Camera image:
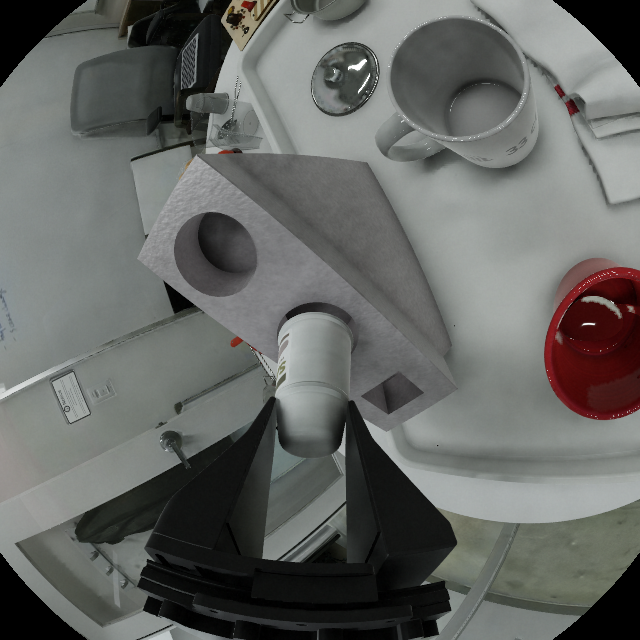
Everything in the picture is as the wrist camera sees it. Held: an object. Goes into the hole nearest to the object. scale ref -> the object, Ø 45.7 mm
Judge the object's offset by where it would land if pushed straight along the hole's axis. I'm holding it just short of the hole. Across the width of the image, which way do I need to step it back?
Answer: To the right.
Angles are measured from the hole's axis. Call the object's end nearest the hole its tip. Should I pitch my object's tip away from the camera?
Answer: Yes.
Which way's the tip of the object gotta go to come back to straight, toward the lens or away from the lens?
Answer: Away
